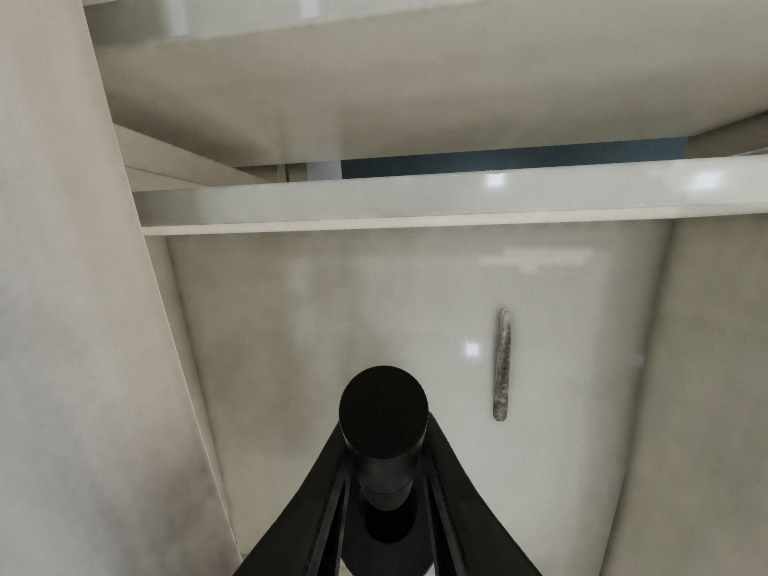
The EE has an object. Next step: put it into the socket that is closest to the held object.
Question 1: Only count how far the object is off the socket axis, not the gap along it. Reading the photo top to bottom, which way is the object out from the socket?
Toward the top
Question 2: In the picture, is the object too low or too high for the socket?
It's too high in the picture.
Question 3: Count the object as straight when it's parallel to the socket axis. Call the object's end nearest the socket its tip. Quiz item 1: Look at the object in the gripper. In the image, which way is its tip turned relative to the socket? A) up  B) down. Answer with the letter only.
A
